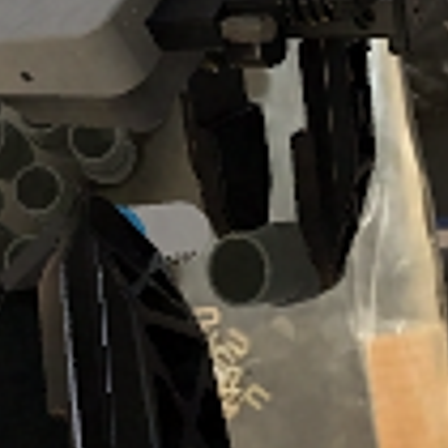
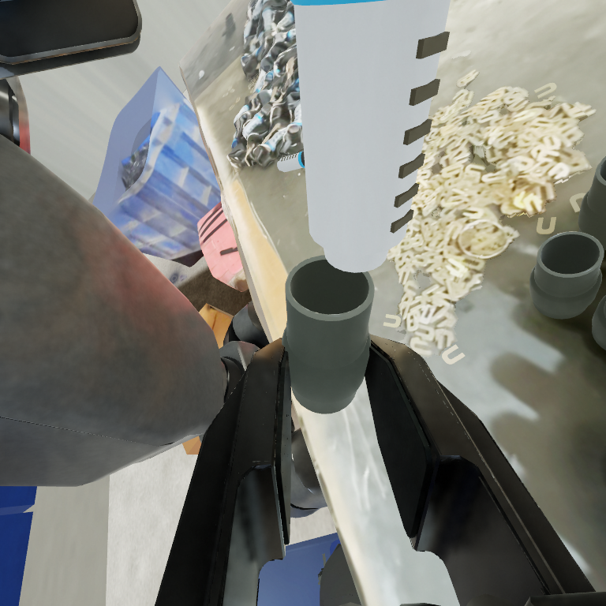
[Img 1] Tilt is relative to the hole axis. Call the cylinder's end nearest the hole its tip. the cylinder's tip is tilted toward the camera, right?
no
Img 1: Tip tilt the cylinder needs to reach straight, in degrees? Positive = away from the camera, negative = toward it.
-2°
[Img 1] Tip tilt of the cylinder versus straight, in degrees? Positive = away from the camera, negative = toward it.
+2°
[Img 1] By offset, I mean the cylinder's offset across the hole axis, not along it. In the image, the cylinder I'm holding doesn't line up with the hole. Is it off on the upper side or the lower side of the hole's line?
upper
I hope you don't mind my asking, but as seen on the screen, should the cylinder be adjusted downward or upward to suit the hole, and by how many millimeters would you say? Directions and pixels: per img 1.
Downward, 12 mm
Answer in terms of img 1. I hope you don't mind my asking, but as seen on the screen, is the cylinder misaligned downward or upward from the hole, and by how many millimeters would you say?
Upward, 12 mm
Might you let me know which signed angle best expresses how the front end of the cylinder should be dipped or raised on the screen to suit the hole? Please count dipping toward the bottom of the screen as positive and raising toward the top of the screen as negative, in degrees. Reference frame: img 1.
+2°
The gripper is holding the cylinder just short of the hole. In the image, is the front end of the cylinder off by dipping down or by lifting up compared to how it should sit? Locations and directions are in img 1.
up
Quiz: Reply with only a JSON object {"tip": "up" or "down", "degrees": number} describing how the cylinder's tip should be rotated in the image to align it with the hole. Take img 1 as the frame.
{"tip": "down", "degrees": 2}
